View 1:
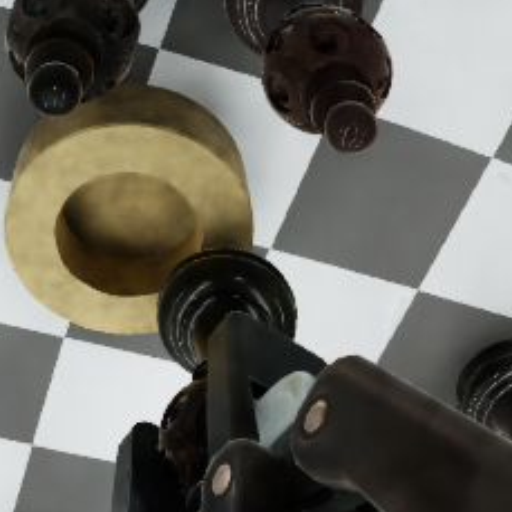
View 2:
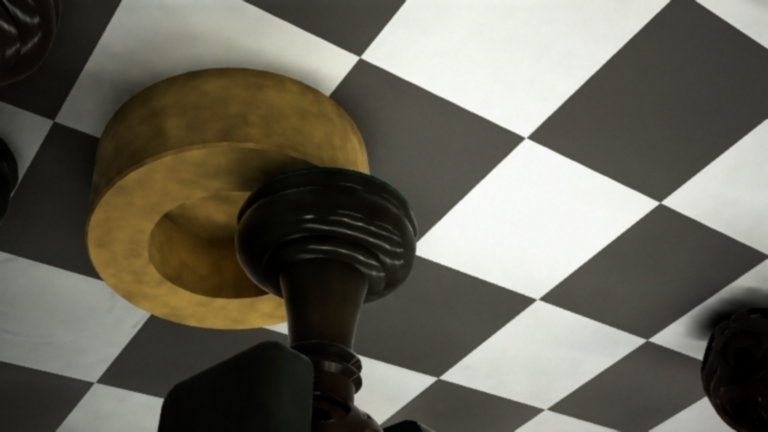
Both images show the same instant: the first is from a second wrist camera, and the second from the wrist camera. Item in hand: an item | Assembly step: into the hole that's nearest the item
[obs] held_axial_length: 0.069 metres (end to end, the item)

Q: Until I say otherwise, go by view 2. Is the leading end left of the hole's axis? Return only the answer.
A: No
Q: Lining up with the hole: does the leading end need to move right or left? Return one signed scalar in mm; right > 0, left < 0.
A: -16
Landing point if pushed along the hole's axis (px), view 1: (224, 281)
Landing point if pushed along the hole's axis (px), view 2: (324, 181)
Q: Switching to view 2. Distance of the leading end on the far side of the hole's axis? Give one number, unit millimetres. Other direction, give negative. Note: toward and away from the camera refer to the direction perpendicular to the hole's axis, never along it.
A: -17
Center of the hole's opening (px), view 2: (234, 248)
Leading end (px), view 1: (227, 306)
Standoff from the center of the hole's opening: 9 mm
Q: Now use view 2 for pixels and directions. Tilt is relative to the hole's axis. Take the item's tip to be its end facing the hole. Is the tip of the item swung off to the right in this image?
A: Yes.
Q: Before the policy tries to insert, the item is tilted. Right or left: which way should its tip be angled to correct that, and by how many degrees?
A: Left, 7.6 degrees
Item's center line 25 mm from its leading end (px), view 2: (315, 357)
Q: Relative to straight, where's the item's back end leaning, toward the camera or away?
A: It's leaning away from the camera.
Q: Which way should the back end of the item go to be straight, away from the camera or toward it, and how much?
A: Toward the camera, 3.8 degrees.
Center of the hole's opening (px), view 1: (128, 237)
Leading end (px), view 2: (327, 221)
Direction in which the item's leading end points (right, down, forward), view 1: [0.02, -0.57, 0.82]
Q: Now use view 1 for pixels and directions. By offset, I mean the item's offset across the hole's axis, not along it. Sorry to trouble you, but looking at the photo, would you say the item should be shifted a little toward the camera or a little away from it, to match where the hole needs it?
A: toward
